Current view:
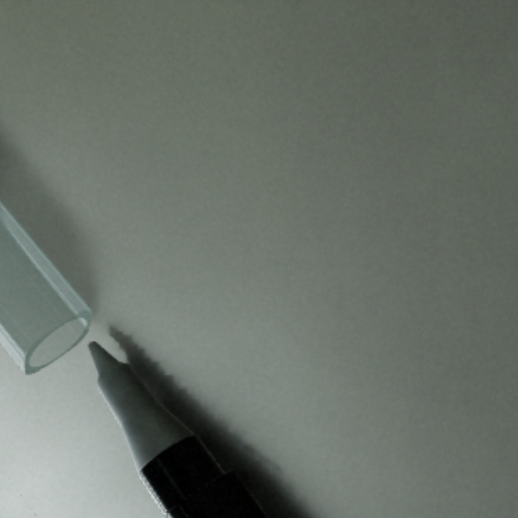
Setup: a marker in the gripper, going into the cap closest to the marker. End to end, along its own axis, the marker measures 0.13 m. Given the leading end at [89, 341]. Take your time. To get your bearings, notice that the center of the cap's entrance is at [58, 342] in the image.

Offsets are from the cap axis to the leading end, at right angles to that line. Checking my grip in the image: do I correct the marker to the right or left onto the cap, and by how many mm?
Left, 3.2 mm
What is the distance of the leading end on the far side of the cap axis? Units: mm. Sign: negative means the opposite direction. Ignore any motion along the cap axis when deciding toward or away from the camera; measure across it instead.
2.0
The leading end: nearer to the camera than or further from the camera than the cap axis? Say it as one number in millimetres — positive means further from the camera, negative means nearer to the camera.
2.0
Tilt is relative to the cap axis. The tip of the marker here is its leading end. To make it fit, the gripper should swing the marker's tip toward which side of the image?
Left
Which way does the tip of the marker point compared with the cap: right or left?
Right
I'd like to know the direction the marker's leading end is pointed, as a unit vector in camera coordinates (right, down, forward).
[-0.54, -0.80, 0.27]
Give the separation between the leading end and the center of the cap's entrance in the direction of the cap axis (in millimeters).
1.9 mm
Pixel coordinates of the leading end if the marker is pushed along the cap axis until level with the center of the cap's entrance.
[81, 331]
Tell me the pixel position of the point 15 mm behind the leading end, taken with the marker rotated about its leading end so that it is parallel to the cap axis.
[165, 433]
